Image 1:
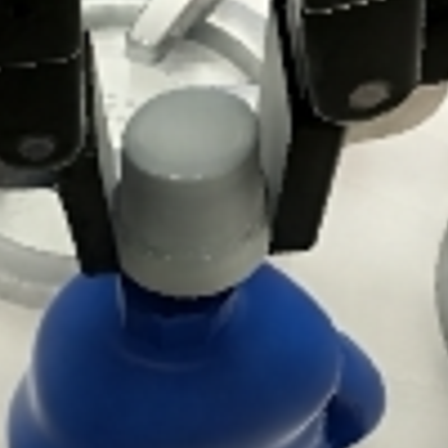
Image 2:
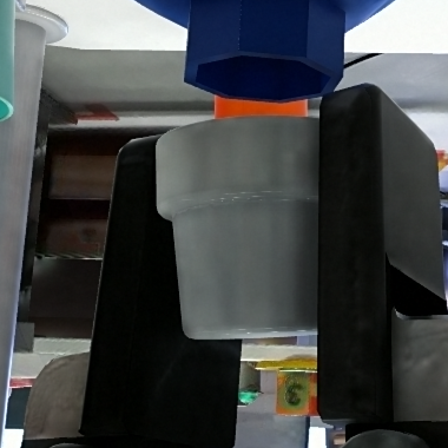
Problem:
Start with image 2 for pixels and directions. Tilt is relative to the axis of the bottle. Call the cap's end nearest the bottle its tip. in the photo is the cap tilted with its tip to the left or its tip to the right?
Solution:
left

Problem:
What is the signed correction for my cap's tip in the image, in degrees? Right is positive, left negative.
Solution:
4.4°

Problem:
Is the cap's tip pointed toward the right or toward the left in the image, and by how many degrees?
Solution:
Toward the left, 4.4°

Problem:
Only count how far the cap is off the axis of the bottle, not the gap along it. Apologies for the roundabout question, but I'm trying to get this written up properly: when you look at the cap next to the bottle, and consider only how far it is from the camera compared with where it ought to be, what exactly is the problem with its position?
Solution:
It's too far from the camera

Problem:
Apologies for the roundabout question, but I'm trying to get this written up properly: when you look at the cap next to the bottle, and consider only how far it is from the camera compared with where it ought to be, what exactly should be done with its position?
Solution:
Move it closer to the camera

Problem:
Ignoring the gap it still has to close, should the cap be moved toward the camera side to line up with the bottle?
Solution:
Yes
